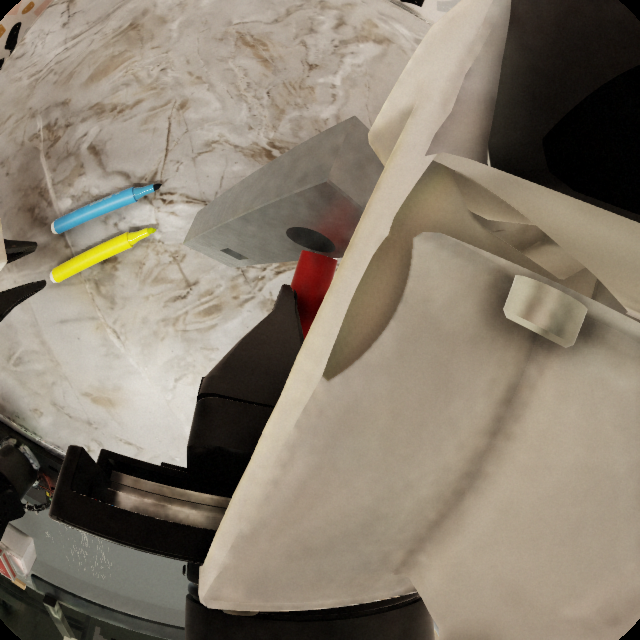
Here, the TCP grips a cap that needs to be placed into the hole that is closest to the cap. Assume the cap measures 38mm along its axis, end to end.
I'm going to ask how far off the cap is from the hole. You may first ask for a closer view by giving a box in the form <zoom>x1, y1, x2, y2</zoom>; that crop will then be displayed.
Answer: <zoom>230, 190, 400, 360</zoom>
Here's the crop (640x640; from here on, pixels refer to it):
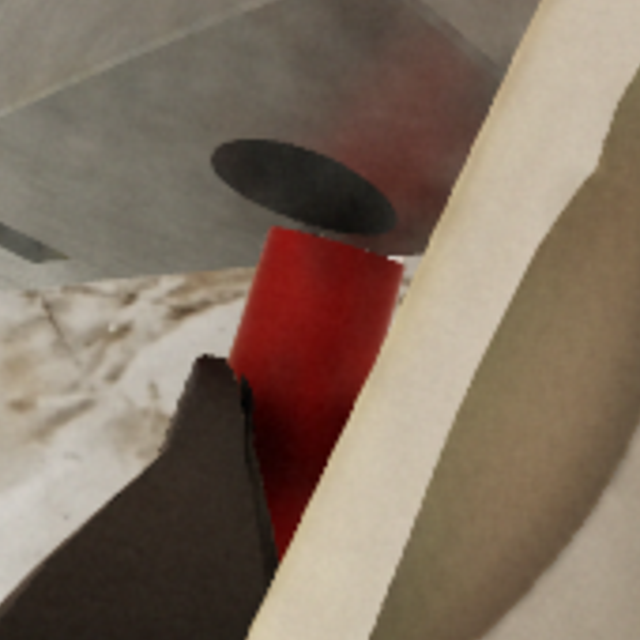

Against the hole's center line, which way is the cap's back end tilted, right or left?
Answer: right

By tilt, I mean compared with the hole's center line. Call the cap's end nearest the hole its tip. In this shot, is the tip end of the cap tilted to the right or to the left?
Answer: It's tilted to the left.

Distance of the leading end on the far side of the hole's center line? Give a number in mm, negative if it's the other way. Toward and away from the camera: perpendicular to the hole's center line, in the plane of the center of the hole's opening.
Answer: 4.1

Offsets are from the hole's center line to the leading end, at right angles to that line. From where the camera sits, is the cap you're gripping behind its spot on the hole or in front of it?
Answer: Behind

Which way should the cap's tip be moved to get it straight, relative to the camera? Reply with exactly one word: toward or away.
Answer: away

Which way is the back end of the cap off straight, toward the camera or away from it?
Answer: Away from the camera, by 15°.

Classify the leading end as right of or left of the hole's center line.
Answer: right

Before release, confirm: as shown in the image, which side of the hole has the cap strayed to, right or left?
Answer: Right
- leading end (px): (338, 245)
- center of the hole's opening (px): (303, 189)
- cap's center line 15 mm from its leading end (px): (299, 377)
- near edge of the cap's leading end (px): (342, 242)
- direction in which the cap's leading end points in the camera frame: [0.28, -0.95, -0.14]
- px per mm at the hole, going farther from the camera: 3.4
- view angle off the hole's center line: 69 deg
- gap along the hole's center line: 3.3 mm
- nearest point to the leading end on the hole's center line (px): (292, 215)
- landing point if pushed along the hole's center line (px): (347, 219)
